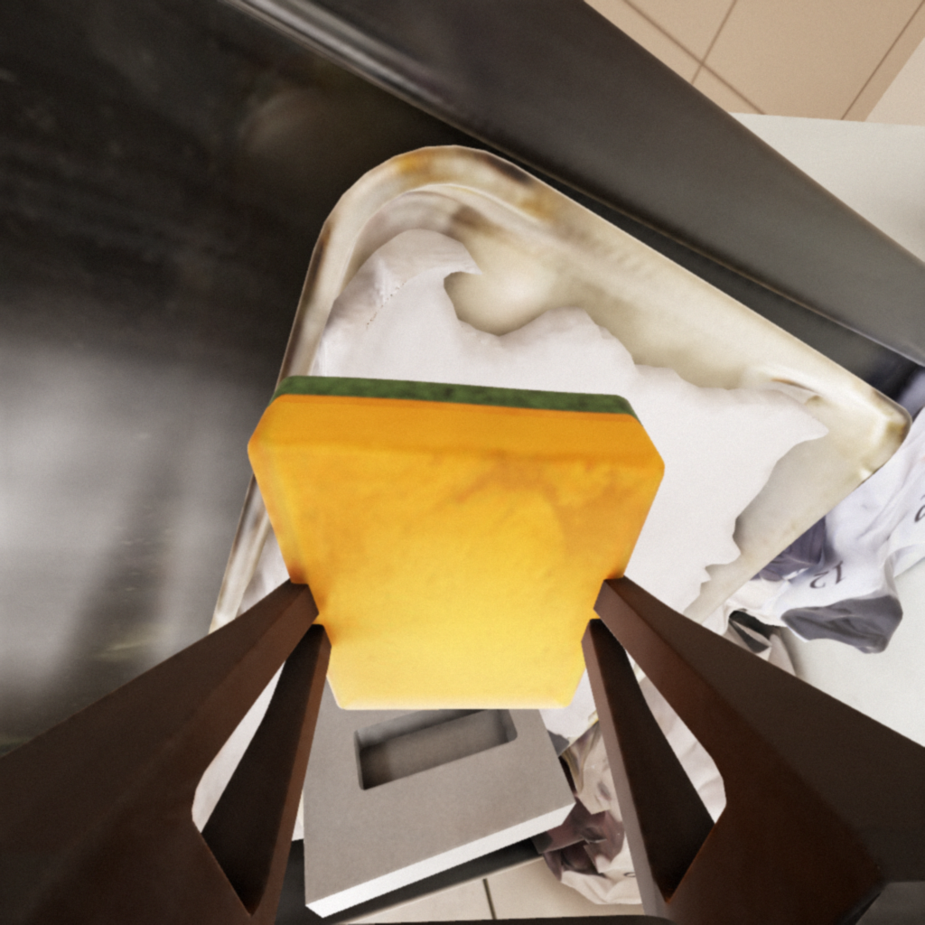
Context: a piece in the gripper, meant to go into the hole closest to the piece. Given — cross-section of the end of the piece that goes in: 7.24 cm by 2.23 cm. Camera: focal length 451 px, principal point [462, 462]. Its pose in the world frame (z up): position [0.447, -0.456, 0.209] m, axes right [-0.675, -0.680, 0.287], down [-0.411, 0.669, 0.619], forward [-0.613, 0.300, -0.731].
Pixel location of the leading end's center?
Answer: [454, 676]
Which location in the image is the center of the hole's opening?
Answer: [435, 735]
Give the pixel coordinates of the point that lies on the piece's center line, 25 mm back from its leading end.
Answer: [456, 637]
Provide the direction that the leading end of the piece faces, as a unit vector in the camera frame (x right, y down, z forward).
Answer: [-0.03, 0.76, 0.65]
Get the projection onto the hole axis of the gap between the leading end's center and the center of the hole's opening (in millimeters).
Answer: 90.0
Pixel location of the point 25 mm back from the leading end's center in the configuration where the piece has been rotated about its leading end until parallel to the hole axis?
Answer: [456, 636]
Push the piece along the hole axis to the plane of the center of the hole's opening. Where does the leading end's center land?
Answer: [451, 768]
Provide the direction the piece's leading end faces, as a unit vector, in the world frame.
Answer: [-0.69, 0.73, -0.02]
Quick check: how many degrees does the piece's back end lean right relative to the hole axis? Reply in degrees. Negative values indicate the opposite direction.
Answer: +0.3
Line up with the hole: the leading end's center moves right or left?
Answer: left
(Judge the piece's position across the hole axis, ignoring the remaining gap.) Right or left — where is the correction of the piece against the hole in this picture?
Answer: Left
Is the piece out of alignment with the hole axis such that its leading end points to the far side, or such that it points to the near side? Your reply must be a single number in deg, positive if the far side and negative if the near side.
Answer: +0.8
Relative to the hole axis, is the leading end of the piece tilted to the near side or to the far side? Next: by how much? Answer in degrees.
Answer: 0.8° to the far side
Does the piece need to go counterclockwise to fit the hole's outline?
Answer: Yes
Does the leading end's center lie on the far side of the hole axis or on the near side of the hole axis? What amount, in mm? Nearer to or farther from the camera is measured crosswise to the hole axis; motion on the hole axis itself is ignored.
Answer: 13.9 mm to the near side
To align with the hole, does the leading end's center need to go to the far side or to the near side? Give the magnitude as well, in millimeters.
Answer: 13.9 mm to the far side
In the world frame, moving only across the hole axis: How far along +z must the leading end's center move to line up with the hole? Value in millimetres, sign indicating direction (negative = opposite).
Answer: -15.3
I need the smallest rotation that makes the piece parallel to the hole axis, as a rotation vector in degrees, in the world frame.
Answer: [1, 1, 0]
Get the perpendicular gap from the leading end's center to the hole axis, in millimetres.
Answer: 15.6
